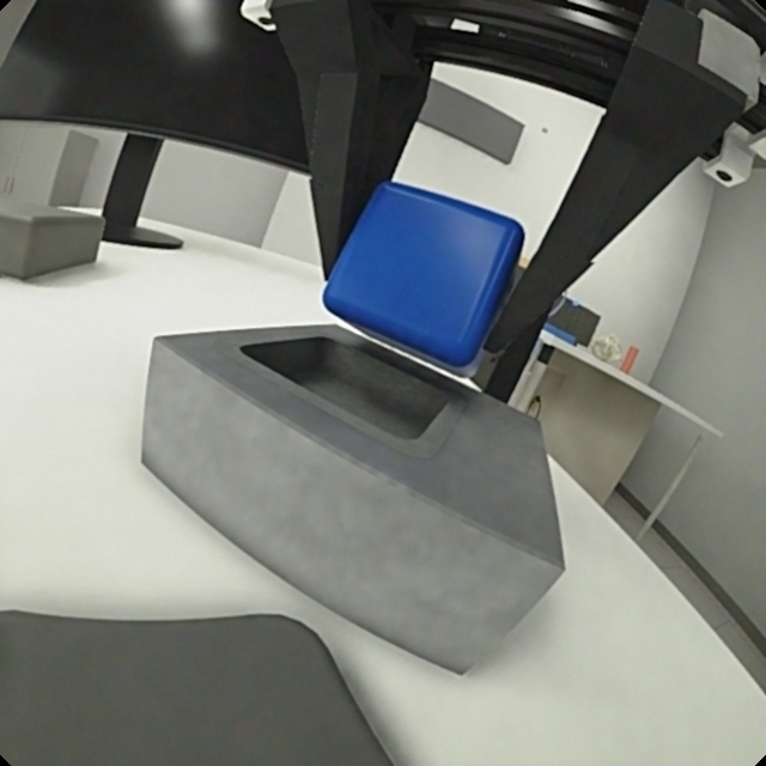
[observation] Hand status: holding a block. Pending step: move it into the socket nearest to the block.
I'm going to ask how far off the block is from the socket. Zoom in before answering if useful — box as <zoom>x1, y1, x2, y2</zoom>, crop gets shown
<zoom>150, 130, 600, 580</zoom>
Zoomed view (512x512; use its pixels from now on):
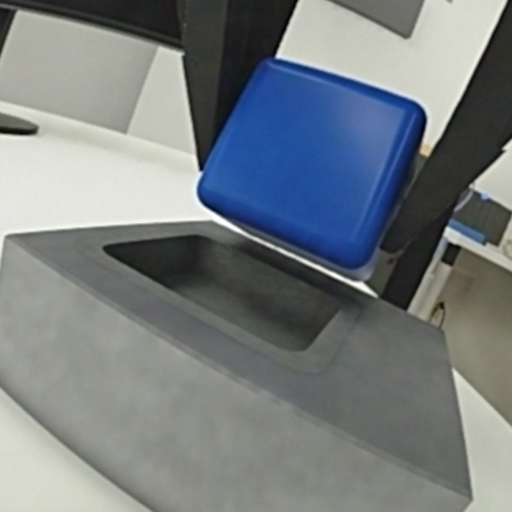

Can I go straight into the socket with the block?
Not yet. Swing the block's rear end 3° left and 14° to the near side, pivoting on its bottom. Shift the block 8 mm left and 19 mm to the near side. Then slide it straight in.

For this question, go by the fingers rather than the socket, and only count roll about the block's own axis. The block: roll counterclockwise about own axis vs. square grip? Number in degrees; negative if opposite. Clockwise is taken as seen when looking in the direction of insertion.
-1
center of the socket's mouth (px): (235, 277)
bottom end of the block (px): (287, 248)
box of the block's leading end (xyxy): [188, 200, 362, 287]
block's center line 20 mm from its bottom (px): (320, 175)
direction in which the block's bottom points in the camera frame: [-0.42, 0.91, 0.05]
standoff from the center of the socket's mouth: 6 mm
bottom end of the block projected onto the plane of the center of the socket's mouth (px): (278, 270)
